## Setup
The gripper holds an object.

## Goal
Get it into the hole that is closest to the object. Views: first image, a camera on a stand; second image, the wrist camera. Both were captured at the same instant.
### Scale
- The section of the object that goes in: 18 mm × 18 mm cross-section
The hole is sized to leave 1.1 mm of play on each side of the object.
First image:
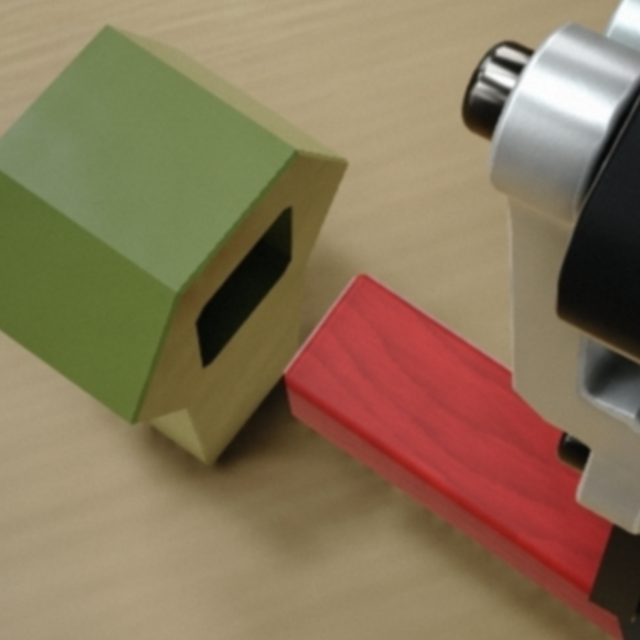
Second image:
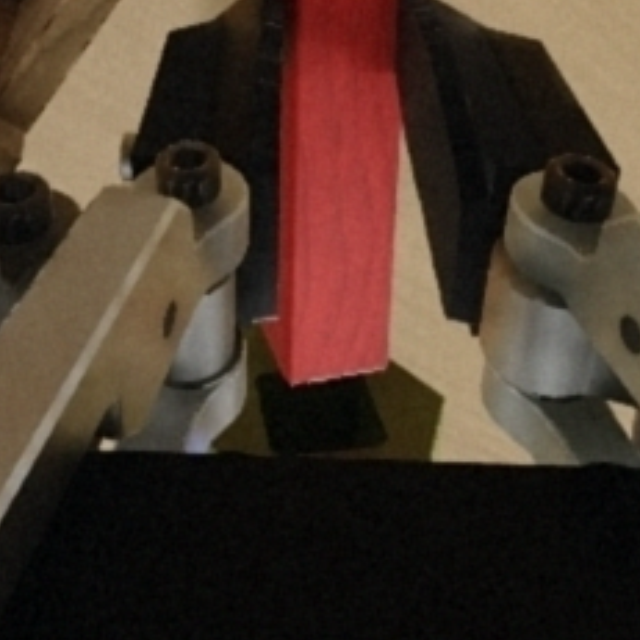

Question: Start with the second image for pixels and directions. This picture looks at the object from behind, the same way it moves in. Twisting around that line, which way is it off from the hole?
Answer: Counterclockwise.
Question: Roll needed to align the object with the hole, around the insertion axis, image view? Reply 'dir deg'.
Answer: cw 6
